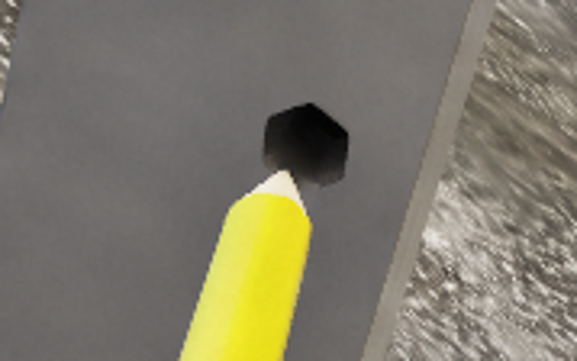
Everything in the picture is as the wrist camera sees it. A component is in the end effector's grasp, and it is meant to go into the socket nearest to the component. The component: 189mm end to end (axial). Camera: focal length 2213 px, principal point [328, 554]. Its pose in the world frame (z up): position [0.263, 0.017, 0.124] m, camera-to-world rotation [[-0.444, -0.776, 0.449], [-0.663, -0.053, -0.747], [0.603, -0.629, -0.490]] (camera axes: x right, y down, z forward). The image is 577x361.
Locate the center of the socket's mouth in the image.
[305, 148]

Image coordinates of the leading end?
[285, 169]

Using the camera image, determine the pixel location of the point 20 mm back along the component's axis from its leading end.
[260, 261]

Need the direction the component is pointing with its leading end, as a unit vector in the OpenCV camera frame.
[0.08, -0.51, 0.86]

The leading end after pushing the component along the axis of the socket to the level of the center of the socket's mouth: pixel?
[312, 131]

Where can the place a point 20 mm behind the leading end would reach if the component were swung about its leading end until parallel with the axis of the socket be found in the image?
[228, 251]

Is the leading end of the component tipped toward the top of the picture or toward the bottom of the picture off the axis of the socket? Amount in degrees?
2 degrees up

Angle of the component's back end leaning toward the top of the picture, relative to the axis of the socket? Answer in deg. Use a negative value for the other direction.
-2

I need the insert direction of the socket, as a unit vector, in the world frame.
[0.66, -0.75, 0.00]

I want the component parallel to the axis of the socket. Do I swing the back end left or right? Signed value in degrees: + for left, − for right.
7

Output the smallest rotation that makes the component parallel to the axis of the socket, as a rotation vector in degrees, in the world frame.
[-2, -2, -7]

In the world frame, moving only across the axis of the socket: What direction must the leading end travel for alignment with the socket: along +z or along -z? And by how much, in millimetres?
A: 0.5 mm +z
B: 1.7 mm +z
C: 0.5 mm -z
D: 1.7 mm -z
D

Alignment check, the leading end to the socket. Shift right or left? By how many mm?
0.7 mm left

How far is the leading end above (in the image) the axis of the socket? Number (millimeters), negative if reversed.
1.6

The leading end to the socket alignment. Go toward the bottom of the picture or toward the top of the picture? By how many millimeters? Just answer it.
1.6 mm down
